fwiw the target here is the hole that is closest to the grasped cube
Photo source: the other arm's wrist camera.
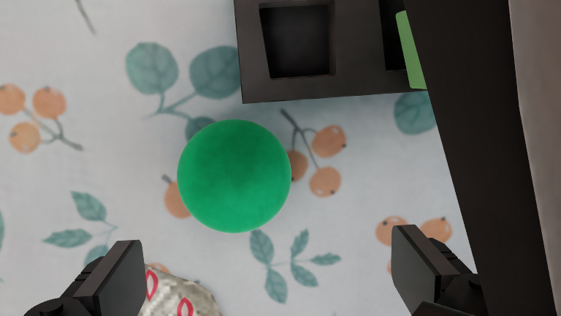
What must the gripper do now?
Swing the grasped cube's back end 4 deg closer to the camera, pivoting on its leading end. Roll it 6 deg clockwise, as seen from its back end. Shift the grasped cube 8 mm up in the image and 6 mm closer to the camera. Then slide it straight in.

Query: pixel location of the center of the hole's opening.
(416, 32)

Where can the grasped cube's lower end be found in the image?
(434, 45)

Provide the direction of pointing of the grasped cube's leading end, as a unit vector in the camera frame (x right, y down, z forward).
[-0.11, -0.18, 0.98]

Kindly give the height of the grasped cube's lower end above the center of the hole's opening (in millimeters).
8

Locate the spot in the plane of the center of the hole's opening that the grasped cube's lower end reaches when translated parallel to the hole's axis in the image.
(428, 46)

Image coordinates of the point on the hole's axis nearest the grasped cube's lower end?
(421, 31)

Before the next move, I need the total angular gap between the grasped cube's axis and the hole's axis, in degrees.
5
